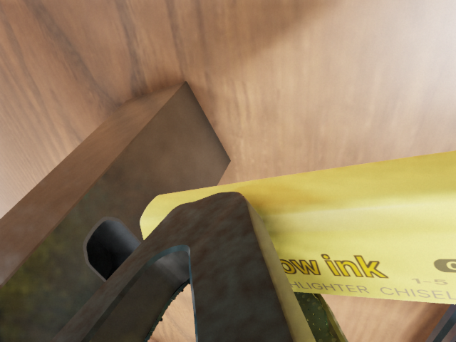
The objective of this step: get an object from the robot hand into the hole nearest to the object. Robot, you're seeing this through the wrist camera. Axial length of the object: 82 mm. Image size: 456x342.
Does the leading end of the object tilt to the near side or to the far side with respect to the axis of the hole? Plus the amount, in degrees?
8.2° to the far side
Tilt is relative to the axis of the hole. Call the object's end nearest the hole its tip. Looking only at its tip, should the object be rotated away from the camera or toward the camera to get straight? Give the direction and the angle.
Toward the camera, 8.2°
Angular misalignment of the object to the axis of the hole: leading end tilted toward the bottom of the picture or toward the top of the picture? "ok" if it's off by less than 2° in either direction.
ok
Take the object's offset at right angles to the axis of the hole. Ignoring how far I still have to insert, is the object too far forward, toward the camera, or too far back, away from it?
It's too far forward.
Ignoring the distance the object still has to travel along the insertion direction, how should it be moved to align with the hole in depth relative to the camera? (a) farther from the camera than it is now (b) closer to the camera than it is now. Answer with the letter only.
a
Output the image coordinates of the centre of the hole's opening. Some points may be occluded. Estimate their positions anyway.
(121, 258)
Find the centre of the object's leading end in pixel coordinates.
(178, 239)
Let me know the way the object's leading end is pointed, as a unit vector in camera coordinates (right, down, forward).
[-0.74, 0.15, 0.65]
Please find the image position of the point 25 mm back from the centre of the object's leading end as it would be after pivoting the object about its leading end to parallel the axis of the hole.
(271, 239)
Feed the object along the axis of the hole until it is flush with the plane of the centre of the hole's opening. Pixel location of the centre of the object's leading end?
(96, 239)
